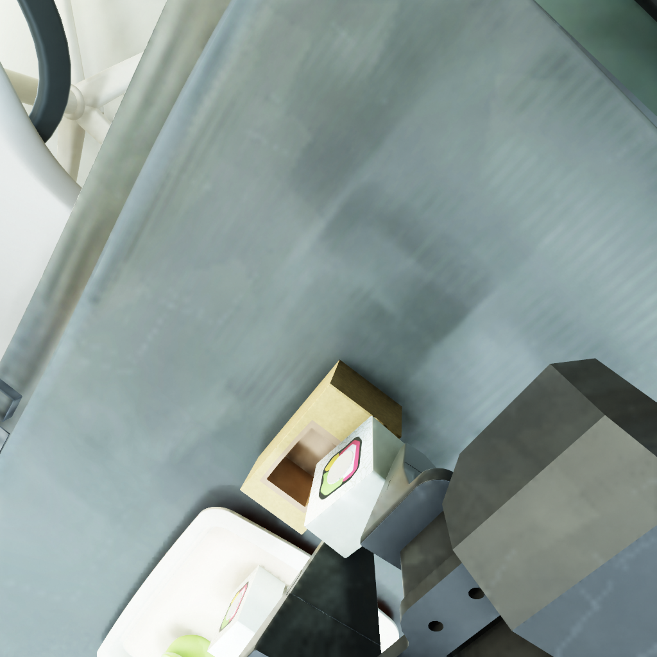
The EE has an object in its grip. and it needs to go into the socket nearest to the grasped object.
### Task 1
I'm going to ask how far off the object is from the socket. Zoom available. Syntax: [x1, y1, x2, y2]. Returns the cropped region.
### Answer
[190, 260, 570, 640]
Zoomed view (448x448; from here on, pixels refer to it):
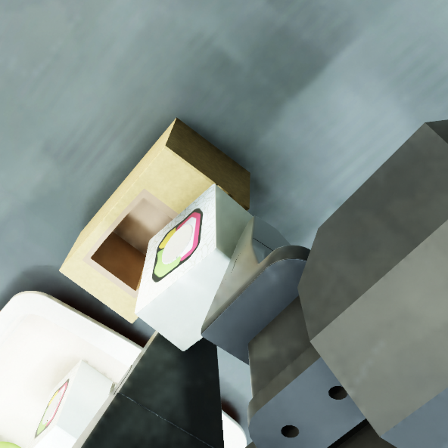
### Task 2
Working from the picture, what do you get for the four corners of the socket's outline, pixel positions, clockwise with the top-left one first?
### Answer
(142, 196), (192, 234), (136, 291), (89, 257)
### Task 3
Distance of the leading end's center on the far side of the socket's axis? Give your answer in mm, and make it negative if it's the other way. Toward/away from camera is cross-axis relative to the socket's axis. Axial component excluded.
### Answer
-19.9
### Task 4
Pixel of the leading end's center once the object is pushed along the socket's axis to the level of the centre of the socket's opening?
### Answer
(202, 223)
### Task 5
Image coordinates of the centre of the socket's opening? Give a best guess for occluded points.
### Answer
(139, 246)
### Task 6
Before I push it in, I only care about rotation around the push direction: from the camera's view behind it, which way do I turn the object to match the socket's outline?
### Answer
Counterclockwise
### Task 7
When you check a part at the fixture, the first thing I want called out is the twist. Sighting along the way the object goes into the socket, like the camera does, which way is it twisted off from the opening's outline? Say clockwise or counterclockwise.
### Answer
clockwise
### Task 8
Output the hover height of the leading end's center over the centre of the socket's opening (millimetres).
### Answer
3.5
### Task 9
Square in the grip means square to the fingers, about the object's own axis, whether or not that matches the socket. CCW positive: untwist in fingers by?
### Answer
+8°
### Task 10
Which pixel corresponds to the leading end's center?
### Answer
(201, 229)
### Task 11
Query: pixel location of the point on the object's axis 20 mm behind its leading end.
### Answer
(199, 264)
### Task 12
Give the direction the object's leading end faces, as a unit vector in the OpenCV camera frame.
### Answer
[0.10, -0.32, 0.94]
